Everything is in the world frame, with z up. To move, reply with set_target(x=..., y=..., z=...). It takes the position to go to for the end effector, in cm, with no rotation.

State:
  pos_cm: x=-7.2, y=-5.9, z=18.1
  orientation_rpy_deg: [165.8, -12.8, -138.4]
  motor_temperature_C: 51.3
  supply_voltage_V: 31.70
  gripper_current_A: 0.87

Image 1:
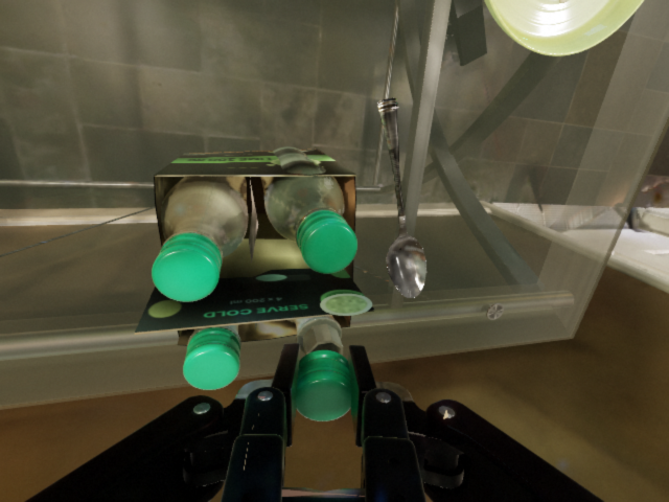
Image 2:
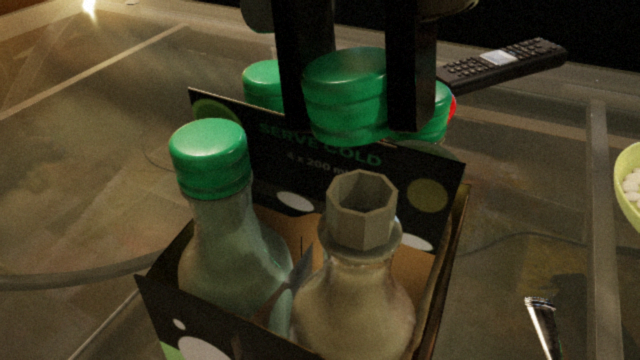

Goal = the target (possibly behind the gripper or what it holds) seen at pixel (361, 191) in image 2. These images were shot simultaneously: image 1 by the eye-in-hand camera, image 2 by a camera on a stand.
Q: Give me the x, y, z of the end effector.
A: x=-7.2, y=-5.9, z=18.1
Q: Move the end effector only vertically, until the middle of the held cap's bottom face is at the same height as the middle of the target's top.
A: set_target(x=-7.2, y=-5.9, z=16.4)
